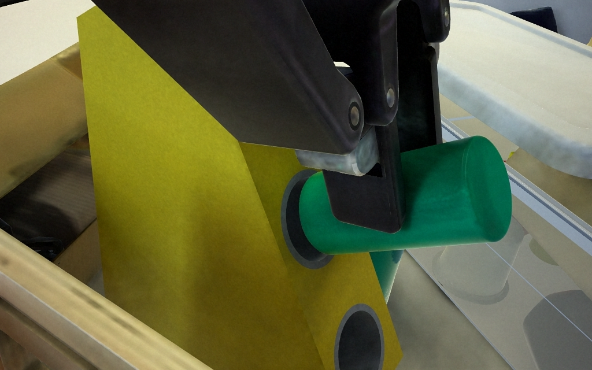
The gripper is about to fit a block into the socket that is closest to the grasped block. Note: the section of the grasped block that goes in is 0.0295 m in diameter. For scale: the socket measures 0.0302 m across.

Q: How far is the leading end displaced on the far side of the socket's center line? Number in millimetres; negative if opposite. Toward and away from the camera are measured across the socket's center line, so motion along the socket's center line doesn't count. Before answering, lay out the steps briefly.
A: Leading end at (326, 213), socket at (313, 218)
Gap along the axis ≈ 5.0 mm
Pushed straight in, it lands at (315, 214)
Its miss has a component of 2.0 px to the far side
Scale that way ≈ 1.7 px/mm
Offset = 2.0 / 1.7 = 1.2 mm
Answer: 1.2

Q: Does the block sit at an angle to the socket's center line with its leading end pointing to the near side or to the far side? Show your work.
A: If it were straight, the block would be seen about 54° from end-on
It's seen about 50° from end-on
Its tail end leans 54 - 50 = 4° to the near side, so its leading end points to the far side
Answer: Far side

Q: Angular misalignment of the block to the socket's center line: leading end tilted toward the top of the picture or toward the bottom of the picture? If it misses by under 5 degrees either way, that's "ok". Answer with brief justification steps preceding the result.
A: Leading end at (326, 213)
50 mm back along its center line: (458, 192)
If it were straight, that would be at (465, 200)
The difference has a component of 8.8 px toward the top of the picture
At about 3.47 px/mm, that's 8.8 / 3.47 = 2.5 mm
Its tail end leans asin(2.5 / 50) = 3° that way, so its leading end points toward the bottom of the picture
Answer: ok
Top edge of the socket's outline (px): (309, 176)
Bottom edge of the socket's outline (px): (317, 261)
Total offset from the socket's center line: 2.0 mm
